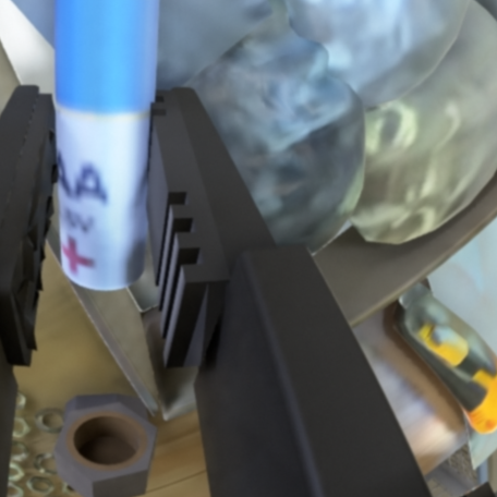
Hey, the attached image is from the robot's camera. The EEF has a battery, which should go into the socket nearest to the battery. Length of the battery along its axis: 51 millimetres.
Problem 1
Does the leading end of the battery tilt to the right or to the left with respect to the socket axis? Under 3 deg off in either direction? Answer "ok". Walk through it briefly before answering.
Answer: Leading end at x=103, y=268
30 mm back along its center line: x=105, y=111
If it were straight, that would be at x=103, y=108
The difference has a component of 1.3 px to the right
At about 6.5 px/mm, that's 1.3 / 6.5 = 0.2 mm
Its rear end leans asin(0.2 / 30) = 0° that way
Answer: ok

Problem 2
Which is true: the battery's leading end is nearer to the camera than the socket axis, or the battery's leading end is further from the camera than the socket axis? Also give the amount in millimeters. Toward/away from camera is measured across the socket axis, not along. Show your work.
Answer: Leading end at x=103, y=268, socket at x=106, y=439
Gap along the axis ≈ 63.0 mm
Pushed straight in, it lands at x=105, y=446
Its miss has a component of 6.5 px nearer to the camera
Scale that way ≈ 2.88 px/mm
Offset = 6.5 / 2.88 = 2.3 mm
Answer: nearer, 2.3 mm

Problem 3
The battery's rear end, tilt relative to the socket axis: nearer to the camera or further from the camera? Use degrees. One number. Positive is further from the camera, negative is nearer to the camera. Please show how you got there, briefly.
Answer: Leading end at x=103, y=268
30 mm back along its center line: x=105, y=111
If it were straight, that would be at x=103, y=108
The difference has a component of 2.8 px nearer to the camera
At about 1.67 px/mm, that's 2.8 / 1.67 = 1.7 mm
Its rear end leans asin(1.7 / 30) = 3° that way, so its leading end points further from the camera
Answer: -3

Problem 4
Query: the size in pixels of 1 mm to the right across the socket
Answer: 3.7
